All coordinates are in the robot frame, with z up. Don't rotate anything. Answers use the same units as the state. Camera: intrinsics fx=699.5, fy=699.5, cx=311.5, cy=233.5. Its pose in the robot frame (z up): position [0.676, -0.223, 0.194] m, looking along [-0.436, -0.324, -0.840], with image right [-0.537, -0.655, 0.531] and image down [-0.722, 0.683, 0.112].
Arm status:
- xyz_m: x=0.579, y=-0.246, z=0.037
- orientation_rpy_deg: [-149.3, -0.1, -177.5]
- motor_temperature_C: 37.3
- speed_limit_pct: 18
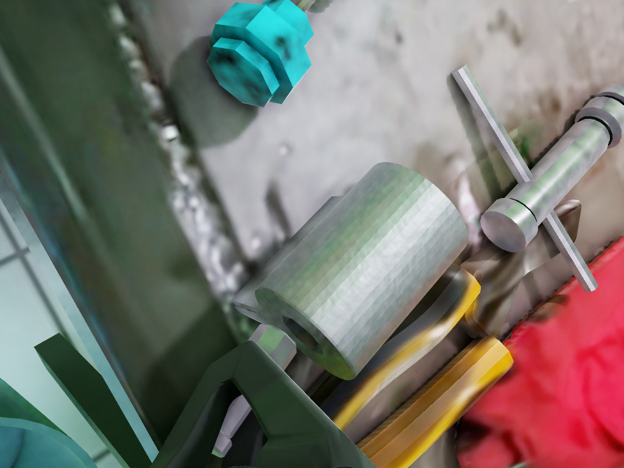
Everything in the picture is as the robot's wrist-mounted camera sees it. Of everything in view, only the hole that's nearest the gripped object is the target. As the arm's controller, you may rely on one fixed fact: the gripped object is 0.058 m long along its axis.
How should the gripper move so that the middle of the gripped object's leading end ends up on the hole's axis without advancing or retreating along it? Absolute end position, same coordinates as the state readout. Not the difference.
x=0.578, y=-0.246, z=0.043
